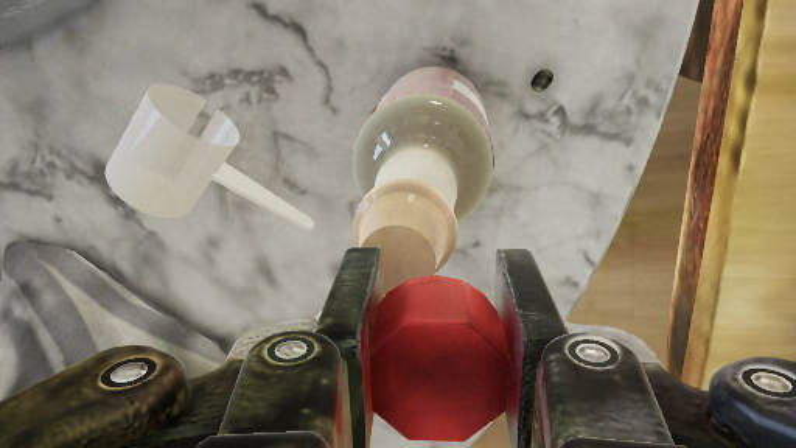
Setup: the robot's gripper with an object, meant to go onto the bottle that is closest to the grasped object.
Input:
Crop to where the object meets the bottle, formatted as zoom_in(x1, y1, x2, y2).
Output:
zoom_in(310, 170, 570, 430)
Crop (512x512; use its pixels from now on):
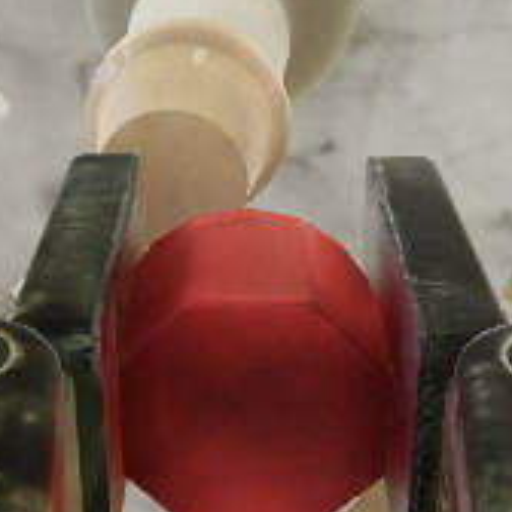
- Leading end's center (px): [247, 324]
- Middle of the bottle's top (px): [171, 182]
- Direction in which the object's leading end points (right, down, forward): [0.04, -0.38, 0.92]
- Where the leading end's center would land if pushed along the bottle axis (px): [257, 200]
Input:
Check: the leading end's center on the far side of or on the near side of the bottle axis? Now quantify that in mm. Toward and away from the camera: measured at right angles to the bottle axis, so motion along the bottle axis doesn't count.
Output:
Far side, 0.3 mm
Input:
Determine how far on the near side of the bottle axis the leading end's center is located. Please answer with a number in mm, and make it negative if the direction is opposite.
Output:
-0.3
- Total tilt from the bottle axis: 4 degrees
